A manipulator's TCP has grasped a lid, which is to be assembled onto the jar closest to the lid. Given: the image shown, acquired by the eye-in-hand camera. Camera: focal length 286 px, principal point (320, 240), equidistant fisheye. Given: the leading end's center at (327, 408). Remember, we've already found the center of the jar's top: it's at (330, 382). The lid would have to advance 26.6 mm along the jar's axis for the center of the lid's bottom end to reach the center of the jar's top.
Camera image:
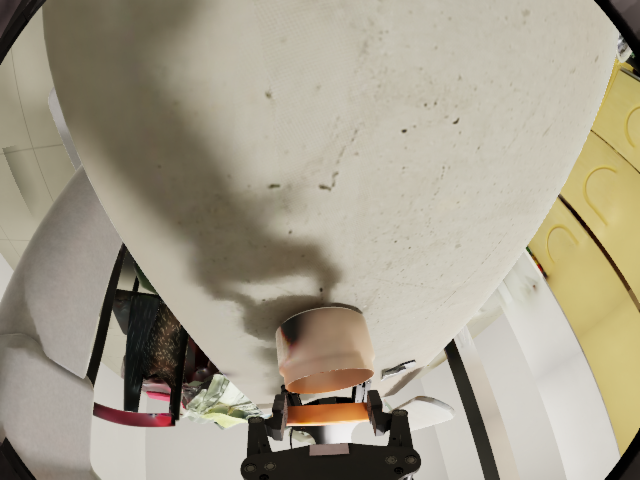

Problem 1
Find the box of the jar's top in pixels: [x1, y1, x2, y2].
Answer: [285, 367, 375, 393]
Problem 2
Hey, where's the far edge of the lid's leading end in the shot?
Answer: (328, 411)
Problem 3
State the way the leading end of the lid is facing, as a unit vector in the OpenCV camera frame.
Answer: [-0.05, -0.79, 0.61]
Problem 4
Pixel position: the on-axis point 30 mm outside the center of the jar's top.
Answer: (336, 413)
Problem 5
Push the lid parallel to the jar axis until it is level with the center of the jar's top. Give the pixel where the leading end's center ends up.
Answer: (322, 379)
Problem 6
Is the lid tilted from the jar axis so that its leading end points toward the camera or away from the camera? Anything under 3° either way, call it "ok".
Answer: toward
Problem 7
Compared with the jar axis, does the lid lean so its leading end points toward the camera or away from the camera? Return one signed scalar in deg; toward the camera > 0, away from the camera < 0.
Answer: 4.9
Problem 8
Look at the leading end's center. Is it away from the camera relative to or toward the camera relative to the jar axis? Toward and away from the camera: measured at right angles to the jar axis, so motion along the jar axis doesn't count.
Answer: toward
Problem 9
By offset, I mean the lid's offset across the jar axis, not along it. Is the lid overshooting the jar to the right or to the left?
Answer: left
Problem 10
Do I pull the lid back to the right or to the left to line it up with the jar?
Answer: right
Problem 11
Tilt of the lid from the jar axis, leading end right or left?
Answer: right
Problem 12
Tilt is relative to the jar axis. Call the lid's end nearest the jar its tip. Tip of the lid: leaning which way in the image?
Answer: Right
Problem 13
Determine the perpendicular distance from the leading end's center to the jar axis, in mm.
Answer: 19 mm
